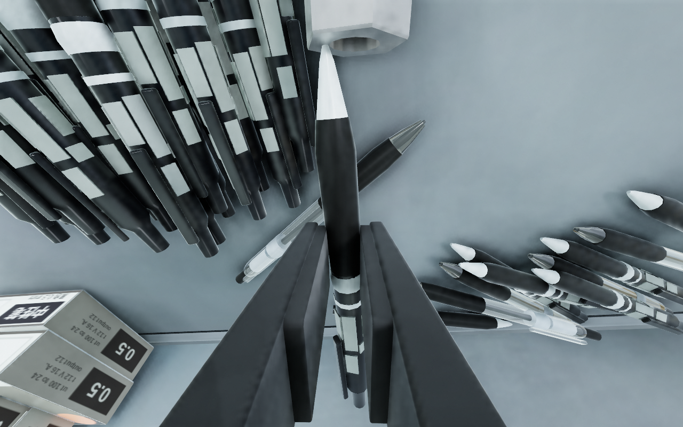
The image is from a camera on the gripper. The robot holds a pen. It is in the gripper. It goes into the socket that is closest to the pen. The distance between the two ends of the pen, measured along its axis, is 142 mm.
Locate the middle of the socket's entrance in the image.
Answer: (354, 45)

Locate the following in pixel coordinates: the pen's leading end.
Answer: (325, 45)

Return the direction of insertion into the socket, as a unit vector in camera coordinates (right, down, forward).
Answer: [-0.02, -0.92, -0.40]

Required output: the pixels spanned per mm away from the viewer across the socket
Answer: 1.2

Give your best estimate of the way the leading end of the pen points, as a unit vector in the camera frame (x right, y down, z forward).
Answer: [-0.09, -0.90, -0.42]

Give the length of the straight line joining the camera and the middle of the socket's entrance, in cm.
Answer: 6.6 cm

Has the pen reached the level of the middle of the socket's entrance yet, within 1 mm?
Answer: yes

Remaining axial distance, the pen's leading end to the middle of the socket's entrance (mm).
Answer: 1 mm

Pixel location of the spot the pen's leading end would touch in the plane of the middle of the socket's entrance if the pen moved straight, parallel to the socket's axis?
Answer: (325, 42)

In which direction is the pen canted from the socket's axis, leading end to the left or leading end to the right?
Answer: left

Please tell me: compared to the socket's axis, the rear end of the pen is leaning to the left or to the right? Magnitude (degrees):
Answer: right, 4 degrees

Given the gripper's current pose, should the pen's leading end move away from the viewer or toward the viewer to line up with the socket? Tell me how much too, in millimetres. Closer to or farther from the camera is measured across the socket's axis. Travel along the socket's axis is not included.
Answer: away, 3 mm

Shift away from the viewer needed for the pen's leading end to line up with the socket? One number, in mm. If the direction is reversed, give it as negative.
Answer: 3

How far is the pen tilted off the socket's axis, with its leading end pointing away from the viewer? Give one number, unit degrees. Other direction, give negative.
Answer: -2

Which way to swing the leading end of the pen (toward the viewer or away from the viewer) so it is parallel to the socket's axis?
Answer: away
